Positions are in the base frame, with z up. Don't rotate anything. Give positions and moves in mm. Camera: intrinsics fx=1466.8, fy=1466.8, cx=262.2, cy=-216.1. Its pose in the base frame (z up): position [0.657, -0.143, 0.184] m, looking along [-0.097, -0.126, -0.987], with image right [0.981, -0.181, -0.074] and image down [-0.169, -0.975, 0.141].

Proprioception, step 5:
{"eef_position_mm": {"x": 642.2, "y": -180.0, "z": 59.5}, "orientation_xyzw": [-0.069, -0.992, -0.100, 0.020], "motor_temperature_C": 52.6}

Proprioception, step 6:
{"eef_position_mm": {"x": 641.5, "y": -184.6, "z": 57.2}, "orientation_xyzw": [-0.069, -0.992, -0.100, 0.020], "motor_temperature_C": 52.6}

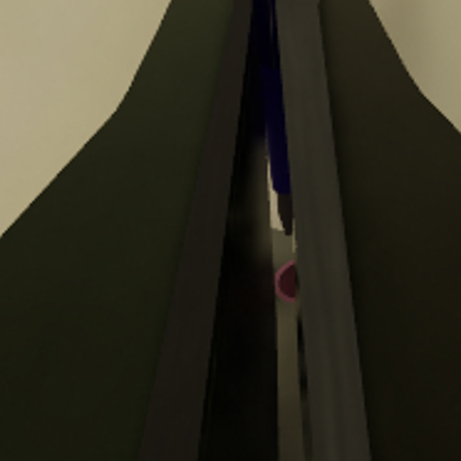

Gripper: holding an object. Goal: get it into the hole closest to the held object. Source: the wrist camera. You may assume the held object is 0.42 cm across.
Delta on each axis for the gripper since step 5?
{"x": -0.7, "y": -4.6, "z": -2.3}
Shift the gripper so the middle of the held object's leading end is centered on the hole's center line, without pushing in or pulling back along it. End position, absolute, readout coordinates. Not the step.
{"x": 641.4, "y": -183.8, "z": 54.5}
